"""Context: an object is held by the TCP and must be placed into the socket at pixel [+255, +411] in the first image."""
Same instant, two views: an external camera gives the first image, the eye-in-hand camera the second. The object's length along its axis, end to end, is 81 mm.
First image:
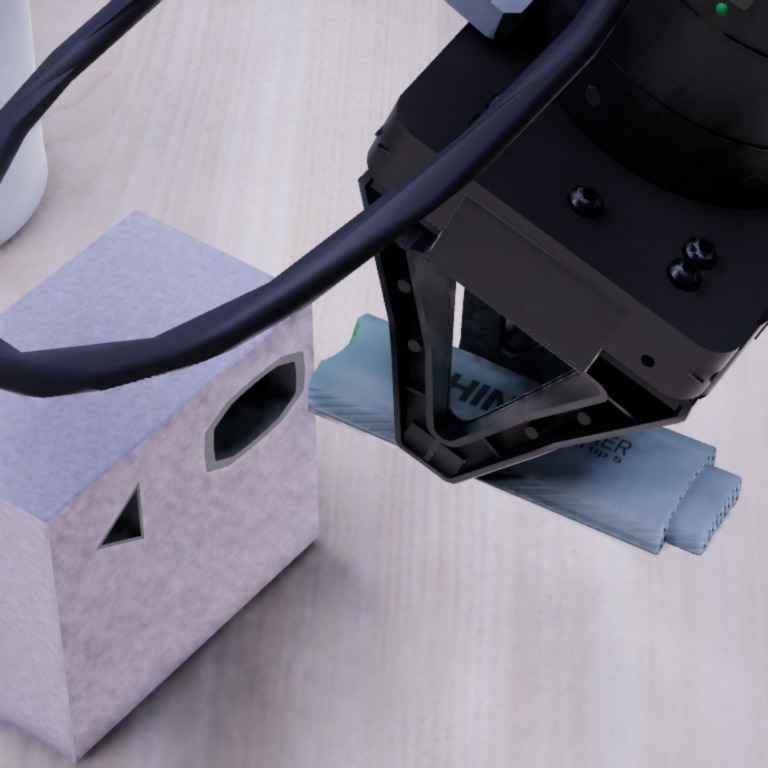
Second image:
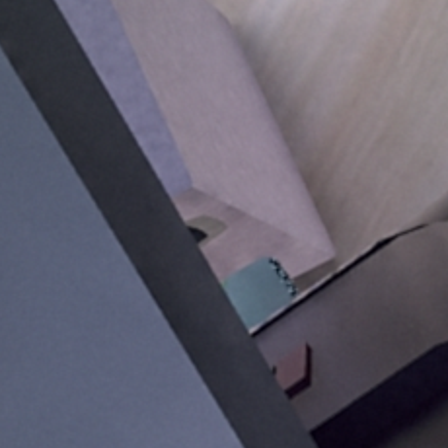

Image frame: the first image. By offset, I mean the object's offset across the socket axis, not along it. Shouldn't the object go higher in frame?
No

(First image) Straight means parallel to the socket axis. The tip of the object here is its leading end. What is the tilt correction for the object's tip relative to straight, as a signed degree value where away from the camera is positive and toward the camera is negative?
+7°

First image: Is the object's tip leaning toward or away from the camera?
It's leaning toward the camera.

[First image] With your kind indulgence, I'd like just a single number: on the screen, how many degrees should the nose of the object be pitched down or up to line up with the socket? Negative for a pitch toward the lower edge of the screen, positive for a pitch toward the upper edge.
+4°

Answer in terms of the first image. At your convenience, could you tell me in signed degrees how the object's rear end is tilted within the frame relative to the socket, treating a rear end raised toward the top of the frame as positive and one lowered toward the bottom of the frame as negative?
+4°
